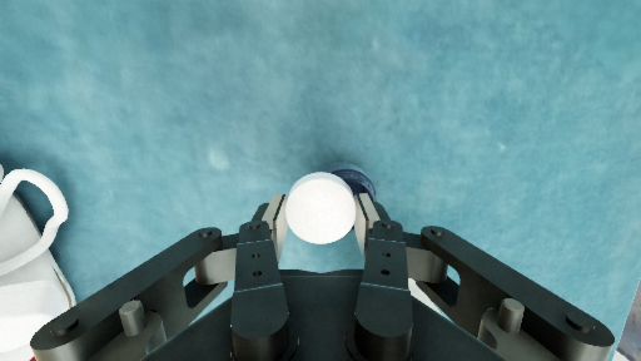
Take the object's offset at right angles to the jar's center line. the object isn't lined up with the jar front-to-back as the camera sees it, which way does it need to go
back, away from the camera

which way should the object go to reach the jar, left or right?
right

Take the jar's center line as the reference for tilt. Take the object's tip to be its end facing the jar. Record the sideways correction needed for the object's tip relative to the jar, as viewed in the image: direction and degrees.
Left, 4°
